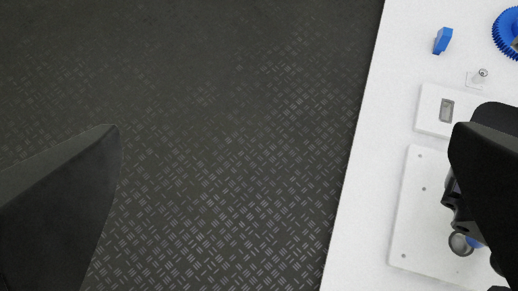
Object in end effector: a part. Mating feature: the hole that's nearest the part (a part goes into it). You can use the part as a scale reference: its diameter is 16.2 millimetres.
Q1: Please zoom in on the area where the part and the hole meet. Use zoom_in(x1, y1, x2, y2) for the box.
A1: zoom_in(418, 191, 518, 291)
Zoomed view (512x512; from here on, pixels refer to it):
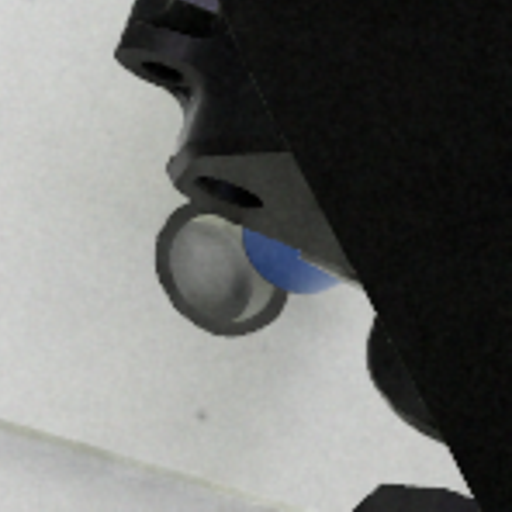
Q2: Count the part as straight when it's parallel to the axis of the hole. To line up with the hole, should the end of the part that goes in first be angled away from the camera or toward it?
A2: toward
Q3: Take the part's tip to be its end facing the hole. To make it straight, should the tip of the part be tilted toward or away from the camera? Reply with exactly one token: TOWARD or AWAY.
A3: TOWARD
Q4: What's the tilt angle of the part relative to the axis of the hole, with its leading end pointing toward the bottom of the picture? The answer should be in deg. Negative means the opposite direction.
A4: 4.4
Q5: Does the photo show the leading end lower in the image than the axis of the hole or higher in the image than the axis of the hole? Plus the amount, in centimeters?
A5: Higher, 0.05 cm
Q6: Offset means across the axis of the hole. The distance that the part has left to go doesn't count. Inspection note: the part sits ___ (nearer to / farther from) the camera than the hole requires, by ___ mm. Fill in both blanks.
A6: Farther from, 8.3 mm
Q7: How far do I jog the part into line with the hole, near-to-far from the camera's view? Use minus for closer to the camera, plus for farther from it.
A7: -8.3 mm
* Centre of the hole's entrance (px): [223, 267]
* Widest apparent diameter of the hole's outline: 115 px
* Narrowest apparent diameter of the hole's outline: 98 px
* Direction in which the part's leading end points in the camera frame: [0.16, 0.37, 0.92]
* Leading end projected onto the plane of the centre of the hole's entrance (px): [269, 250]
